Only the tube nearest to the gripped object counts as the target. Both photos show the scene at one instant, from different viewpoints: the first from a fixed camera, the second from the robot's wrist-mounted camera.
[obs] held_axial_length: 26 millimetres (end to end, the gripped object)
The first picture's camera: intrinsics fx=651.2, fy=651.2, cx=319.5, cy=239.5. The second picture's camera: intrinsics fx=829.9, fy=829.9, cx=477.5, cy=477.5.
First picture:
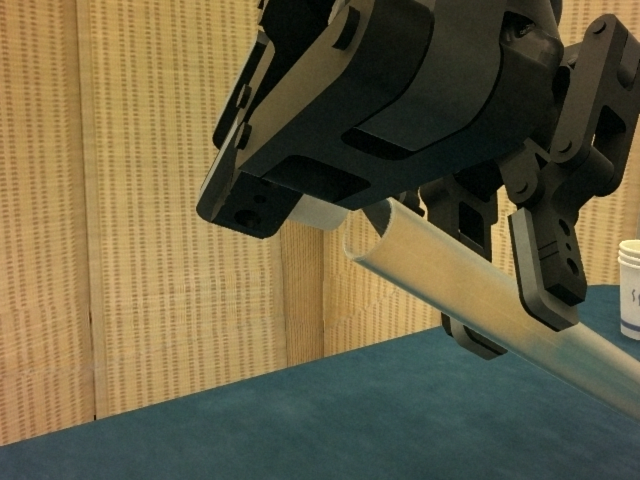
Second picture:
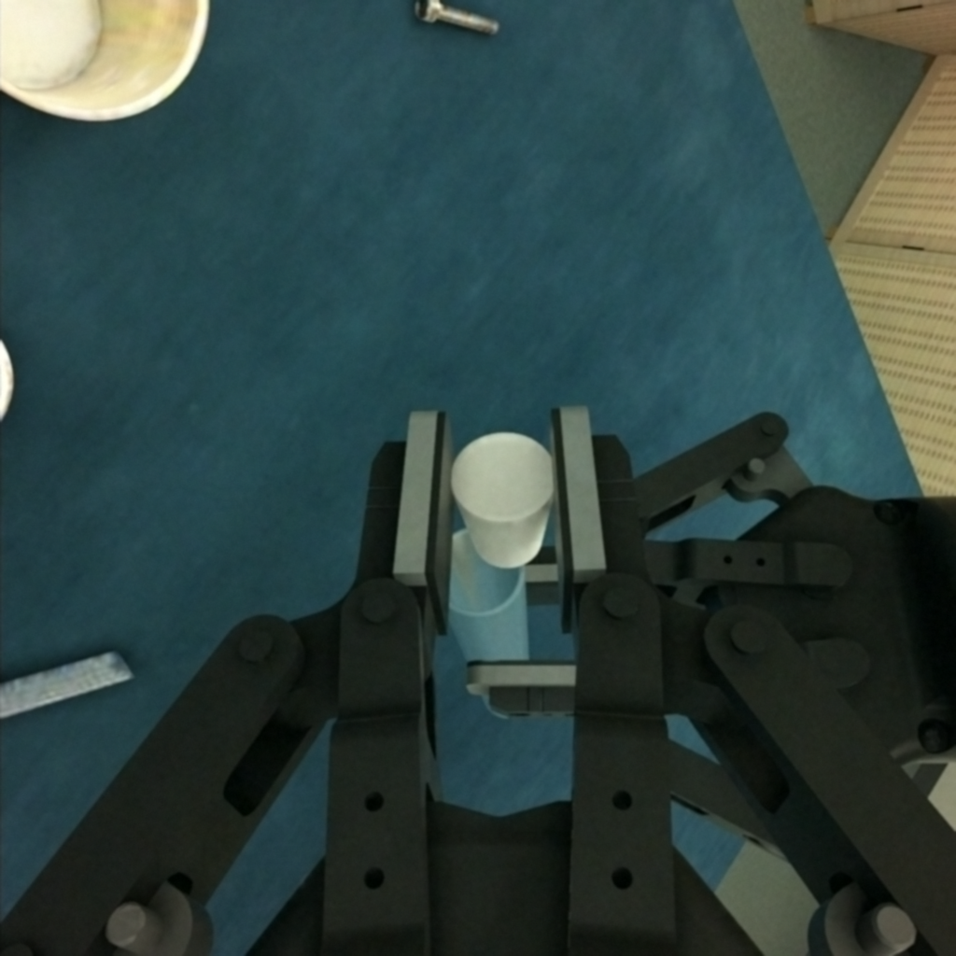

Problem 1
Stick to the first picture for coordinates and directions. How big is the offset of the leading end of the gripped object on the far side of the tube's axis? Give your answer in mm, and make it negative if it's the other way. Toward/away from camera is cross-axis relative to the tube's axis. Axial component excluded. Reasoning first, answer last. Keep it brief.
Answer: The first picture: leading end at [340, 207], tube at [366, 225]
The second picture: leading end at [507, 538], tube at [477, 569]
Let g be the gap along the axis, d the offset away from the first picture's camera, and s the offset downward in the first picture
s ≈ -0.5 mm
In the first picture it looks 9.0 mm out along the axis: 0.85 g + 0.52 d = 9.0
In the second picture it looks 8.0 mm across the axis (right is positive): 0.88 d - 0.48 s = 8.0
Solving: g = 5.2 mm, d = 8.8 mm
So: 8.8
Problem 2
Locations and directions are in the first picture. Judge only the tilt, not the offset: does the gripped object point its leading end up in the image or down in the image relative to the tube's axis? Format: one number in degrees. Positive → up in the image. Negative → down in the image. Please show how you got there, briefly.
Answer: Leading end at [340, 207]
10 mm back along its center line: [310, 194]
If it were straight, that would be at [313, 191]
The difference has a component of 4.4 px down in the image
At about 3.55 px/mm, that's 4.4 / 3.55 = 1.2 mm
Its tail end leans asin(1.2 / 10) = 7° that way, so its leading end points up in the image
So: 7
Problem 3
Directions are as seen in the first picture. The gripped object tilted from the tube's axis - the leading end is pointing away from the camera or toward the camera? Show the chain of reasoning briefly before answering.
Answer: If it were straight, the gripped object would be seen about 61° from end-on
It's seen about 68° from end-on
Its tail end leans 68 - 61 = 7° away from the camera, so its leading end points toward the camera
So: Toward
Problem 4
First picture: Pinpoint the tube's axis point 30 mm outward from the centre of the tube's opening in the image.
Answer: [281, 173]
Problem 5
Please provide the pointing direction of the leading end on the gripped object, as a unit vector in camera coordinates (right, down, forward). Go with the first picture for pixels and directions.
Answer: [0.86, 0.36, 0.37]
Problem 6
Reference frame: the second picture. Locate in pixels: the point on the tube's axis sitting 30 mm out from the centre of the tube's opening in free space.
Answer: [467, 524]
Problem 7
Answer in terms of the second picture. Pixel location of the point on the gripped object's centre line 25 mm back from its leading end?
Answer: [503, 478]
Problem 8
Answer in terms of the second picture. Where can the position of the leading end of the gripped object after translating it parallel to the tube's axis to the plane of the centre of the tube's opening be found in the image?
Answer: [508, 545]
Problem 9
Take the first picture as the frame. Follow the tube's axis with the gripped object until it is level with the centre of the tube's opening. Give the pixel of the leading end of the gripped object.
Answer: [353, 215]
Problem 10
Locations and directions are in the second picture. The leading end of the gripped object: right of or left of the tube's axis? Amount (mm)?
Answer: Right, 7.7 mm
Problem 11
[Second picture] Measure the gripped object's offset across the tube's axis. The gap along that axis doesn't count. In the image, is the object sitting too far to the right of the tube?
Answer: Yes
